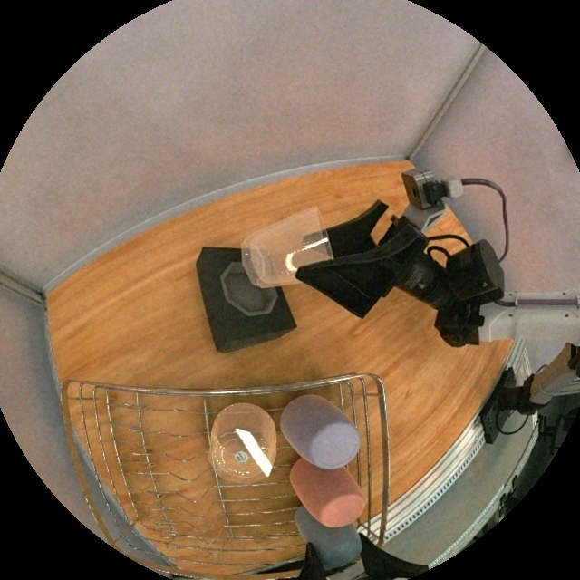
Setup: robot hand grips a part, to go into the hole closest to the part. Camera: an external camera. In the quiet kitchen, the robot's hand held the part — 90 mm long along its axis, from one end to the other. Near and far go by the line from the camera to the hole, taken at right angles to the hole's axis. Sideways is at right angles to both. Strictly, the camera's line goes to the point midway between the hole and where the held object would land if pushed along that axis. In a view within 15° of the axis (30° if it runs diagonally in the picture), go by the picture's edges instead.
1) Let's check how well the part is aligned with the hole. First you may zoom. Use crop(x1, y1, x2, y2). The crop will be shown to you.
crop(180, 170, 370, 360)
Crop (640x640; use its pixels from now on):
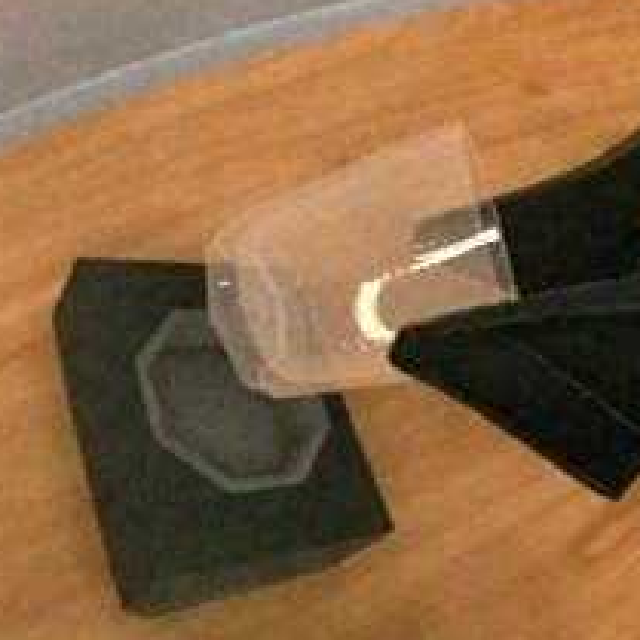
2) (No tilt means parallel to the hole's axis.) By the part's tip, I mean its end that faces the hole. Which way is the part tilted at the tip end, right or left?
Left
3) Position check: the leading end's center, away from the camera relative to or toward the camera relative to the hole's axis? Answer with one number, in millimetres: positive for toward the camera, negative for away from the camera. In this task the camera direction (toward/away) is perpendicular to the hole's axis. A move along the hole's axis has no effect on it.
-13.6
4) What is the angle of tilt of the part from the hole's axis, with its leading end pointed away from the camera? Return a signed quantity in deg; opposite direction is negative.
-16.2
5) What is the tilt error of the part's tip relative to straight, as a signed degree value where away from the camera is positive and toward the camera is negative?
-16.2°
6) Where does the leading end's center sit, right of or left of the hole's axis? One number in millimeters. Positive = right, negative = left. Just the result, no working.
-16.0
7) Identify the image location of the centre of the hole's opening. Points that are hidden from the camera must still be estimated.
(237, 393)
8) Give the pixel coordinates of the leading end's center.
(251, 309)
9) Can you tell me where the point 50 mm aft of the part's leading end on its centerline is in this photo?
(381, 272)
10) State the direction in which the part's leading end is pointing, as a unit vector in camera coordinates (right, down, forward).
[-0.93, 0.21, 0.29]
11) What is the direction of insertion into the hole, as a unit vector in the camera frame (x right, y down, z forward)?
[-0.56, 0.48, 0.67]
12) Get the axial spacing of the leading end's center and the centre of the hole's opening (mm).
25.0 mm
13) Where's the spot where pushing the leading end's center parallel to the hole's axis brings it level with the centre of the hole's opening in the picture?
(221, 346)
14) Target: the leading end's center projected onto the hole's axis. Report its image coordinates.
(268, 358)
